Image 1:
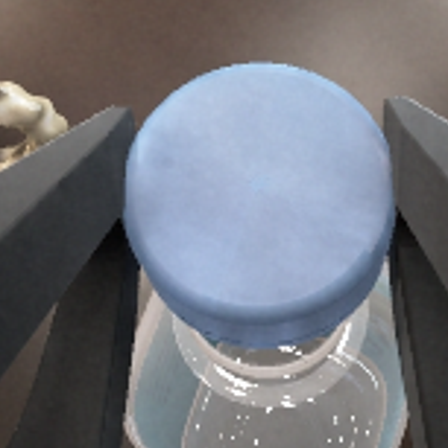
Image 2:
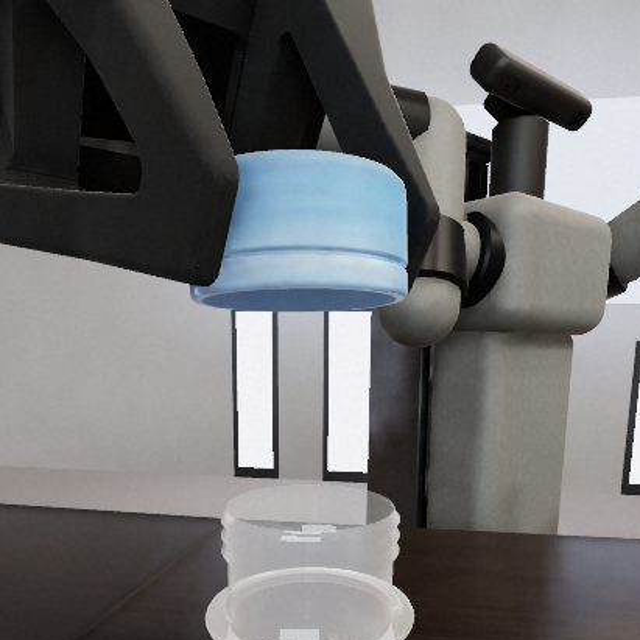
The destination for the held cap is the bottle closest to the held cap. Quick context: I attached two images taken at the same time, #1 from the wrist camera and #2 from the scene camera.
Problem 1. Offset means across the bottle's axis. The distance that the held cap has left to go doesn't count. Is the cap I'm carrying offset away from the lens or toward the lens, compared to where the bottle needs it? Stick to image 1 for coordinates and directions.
It's offset toward the lens.
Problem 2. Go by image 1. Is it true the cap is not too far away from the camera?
Yes
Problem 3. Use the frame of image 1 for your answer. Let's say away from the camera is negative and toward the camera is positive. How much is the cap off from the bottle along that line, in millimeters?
+1.9 mm
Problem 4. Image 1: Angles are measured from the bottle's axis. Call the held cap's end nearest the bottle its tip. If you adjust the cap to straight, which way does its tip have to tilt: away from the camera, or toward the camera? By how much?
Toward the camera, 2.7 degrees
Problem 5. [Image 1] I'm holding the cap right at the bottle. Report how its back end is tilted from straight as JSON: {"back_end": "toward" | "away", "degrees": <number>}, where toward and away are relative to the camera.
{"back_end": "toward", "degrees": 2.7}
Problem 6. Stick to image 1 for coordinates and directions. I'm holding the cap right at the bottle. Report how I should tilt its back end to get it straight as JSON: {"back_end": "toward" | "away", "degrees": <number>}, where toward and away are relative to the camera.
{"back_end": "away", "degrees": 2.7}
